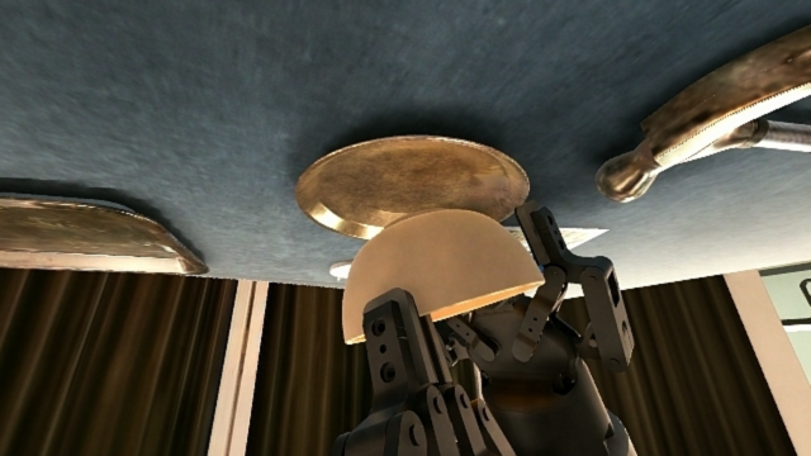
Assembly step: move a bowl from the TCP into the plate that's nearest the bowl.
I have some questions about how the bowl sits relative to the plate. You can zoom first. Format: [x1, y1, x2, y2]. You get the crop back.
[220, 0, 660, 440]
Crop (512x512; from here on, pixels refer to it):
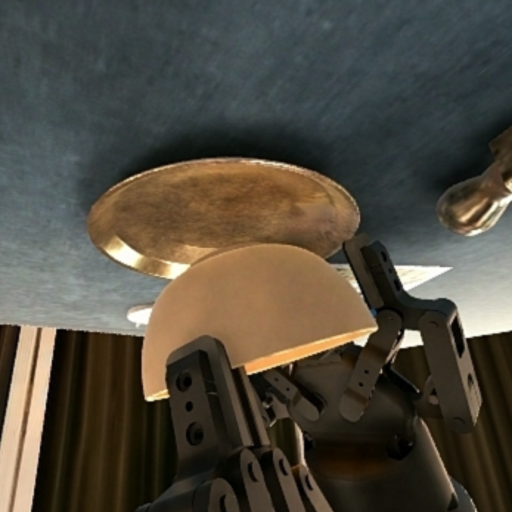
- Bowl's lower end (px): (228, 263)
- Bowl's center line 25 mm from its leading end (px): (242, 305)
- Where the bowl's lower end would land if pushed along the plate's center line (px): (228, 248)
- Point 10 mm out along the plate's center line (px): (224, 258)
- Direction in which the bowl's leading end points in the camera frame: [-0.28, -0.90, 0.33]
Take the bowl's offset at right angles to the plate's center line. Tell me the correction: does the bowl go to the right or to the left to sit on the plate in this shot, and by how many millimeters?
To the left, 2.3 millimeters
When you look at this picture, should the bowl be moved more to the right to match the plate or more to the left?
left
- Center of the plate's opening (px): (223, 241)
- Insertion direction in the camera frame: [-0.02, -0.93, 0.37]
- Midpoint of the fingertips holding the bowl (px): (205, 367)
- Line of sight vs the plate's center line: 64 degrees
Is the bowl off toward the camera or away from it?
away
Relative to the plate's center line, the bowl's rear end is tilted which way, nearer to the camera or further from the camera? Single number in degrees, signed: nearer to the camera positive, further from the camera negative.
-2
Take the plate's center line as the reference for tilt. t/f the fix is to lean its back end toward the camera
true
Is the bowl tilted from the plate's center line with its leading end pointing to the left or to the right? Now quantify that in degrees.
15 degrees left
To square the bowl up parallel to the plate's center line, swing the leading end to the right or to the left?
Right
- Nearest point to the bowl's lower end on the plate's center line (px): (224, 257)
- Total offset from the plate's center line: 9.2 mm
